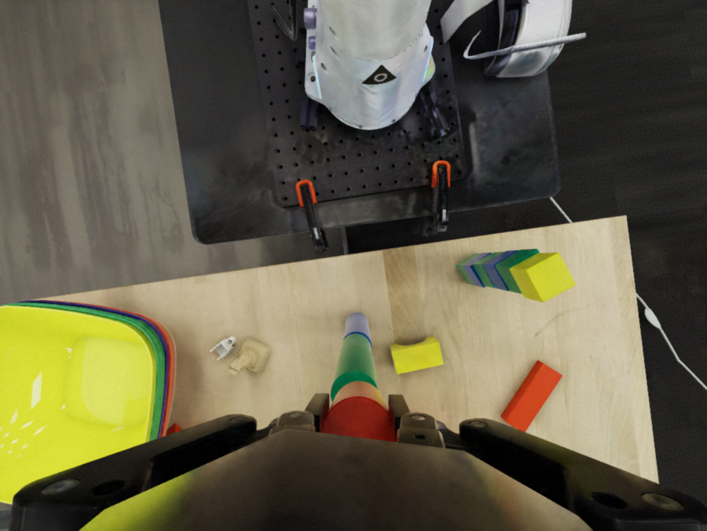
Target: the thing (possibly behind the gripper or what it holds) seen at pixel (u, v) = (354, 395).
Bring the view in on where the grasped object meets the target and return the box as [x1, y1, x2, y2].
[230, 271, 490, 531]
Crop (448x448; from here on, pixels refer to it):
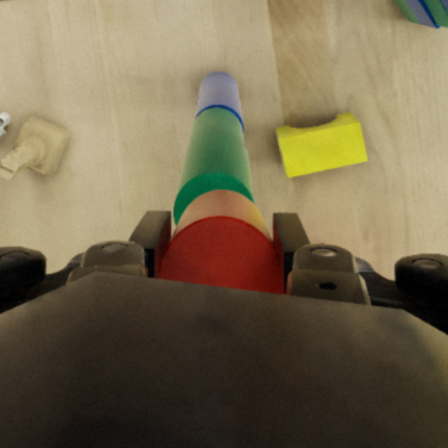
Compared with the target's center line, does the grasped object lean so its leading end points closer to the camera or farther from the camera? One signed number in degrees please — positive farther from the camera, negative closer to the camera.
15
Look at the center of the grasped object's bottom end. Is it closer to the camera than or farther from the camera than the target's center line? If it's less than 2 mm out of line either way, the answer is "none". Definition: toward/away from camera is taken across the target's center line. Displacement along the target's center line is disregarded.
none
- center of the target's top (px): x=214, y=213
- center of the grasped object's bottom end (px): x=222, y=236
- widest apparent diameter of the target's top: 83 px
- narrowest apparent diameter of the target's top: 81 px
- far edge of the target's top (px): x=213, y=255
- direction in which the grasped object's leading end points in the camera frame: [0.02, 0.23, 0.97]
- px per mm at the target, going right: 2.8
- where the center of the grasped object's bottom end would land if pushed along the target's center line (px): x=222, y=215
